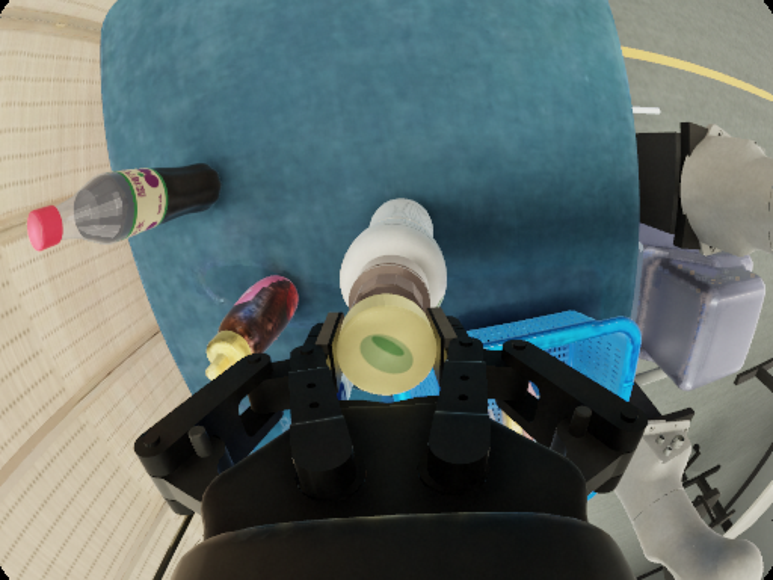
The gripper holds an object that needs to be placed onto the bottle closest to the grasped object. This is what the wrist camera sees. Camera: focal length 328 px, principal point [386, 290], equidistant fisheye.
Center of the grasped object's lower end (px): [385, 336]

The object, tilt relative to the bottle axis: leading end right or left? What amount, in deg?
Left, 5°

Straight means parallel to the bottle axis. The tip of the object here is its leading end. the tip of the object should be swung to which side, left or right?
right
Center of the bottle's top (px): [387, 318]

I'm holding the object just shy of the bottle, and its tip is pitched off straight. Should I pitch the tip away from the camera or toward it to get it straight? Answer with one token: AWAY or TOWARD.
TOWARD
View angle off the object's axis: 24°

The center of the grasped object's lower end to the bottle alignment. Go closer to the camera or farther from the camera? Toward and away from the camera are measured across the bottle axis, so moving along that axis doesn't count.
Closer

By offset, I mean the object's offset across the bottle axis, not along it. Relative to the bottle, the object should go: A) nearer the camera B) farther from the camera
A
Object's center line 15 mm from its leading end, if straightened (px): [382, 354]
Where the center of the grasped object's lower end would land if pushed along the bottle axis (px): [387, 325]
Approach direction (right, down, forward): [0.08, -0.37, 0.93]
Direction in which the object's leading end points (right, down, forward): [-0.02, -0.27, 0.96]
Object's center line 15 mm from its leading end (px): [386, 351]
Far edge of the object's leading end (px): [380, 374]
